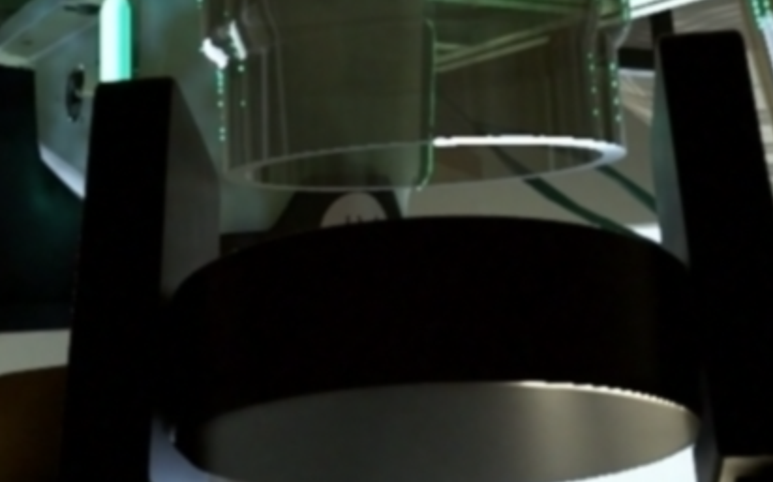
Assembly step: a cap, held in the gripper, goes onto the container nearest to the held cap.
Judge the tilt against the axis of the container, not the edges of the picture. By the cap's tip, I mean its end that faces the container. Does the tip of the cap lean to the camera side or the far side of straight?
It leans to the far side, by 15°.

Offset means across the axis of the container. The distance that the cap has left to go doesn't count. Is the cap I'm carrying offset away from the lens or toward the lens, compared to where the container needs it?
It's offset toward the lens.

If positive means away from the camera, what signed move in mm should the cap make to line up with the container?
+14.1 mm
